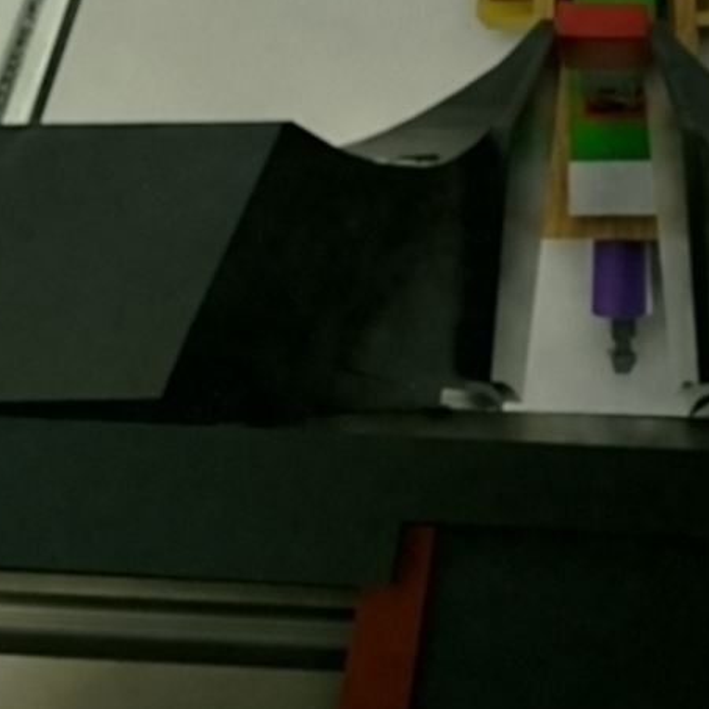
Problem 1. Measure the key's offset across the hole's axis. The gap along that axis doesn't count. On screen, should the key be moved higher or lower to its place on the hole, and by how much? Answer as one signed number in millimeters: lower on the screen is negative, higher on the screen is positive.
-1.7 mm
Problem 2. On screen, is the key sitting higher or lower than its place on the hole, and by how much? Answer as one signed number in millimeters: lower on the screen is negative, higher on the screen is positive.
+1.7 mm
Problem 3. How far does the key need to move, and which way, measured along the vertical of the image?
1.7 mm toward the bottom
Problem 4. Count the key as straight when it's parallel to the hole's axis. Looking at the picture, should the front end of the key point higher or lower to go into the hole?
higher
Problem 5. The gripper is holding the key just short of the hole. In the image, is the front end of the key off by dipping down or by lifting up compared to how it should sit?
down
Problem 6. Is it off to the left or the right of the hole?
left
